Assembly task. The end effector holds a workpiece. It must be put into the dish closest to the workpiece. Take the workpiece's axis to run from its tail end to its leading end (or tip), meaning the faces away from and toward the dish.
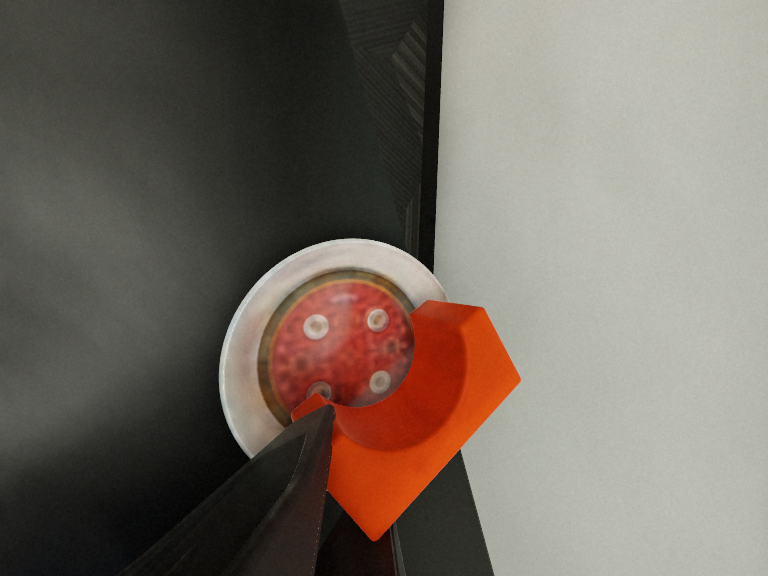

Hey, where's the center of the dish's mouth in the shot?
(360, 364)
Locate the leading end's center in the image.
(386, 381)
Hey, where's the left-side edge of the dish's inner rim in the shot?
(225, 382)
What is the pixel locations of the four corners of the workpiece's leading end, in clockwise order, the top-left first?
(288, 412), (427, 297), (461, 357), (340, 474)
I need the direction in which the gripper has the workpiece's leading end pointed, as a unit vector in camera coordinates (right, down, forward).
[-0.42, -0.04, 0.91]
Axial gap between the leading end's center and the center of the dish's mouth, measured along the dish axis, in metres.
0.0028 m
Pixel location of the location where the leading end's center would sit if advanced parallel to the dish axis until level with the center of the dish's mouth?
(382, 379)
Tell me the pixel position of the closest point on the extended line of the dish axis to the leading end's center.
(363, 366)
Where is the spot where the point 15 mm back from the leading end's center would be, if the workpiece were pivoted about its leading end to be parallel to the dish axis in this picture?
(407, 396)
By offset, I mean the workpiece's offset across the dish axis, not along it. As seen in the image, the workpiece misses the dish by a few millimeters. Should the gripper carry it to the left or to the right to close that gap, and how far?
To the left, 8.5 mm
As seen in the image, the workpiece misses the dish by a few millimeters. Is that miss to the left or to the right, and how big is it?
To the right, 8.5 mm
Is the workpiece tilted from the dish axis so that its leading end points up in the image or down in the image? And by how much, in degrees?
up, 1°
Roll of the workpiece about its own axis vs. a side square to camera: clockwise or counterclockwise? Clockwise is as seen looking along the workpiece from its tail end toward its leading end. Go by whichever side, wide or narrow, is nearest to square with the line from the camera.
clockwise
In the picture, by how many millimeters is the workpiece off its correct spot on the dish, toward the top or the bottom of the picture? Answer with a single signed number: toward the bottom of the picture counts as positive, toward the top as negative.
+6.2 mm
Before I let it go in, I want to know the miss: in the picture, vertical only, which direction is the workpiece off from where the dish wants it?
Down
